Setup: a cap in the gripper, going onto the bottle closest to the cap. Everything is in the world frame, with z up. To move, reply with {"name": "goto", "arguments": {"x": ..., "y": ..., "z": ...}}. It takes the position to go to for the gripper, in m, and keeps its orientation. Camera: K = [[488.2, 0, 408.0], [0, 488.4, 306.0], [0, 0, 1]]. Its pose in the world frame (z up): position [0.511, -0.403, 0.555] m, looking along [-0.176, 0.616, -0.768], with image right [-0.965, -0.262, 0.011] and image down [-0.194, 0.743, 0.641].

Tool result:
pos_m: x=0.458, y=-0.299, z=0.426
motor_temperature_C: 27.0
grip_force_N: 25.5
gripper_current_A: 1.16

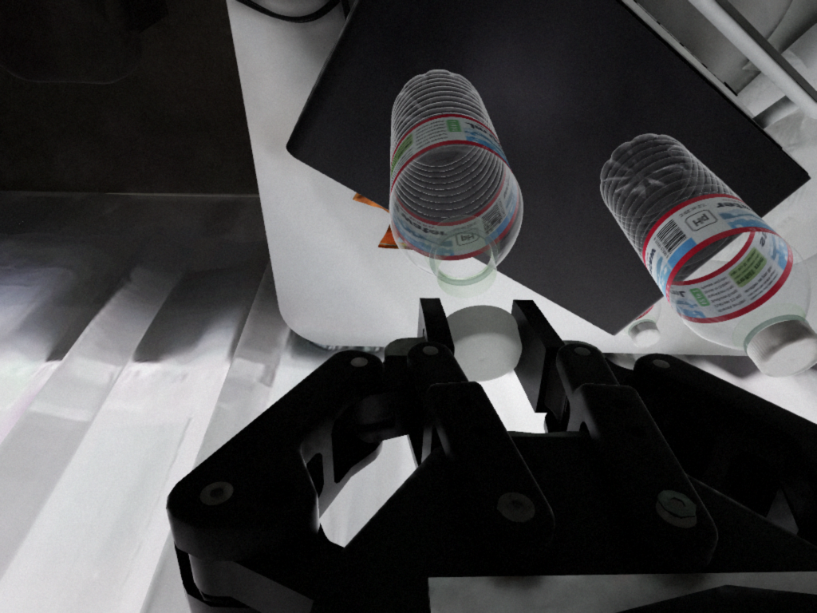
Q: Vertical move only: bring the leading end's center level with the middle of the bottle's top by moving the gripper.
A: {"name": "goto", "arguments": {"x": 0.458, "y": -0.299, "z": 0.381}}
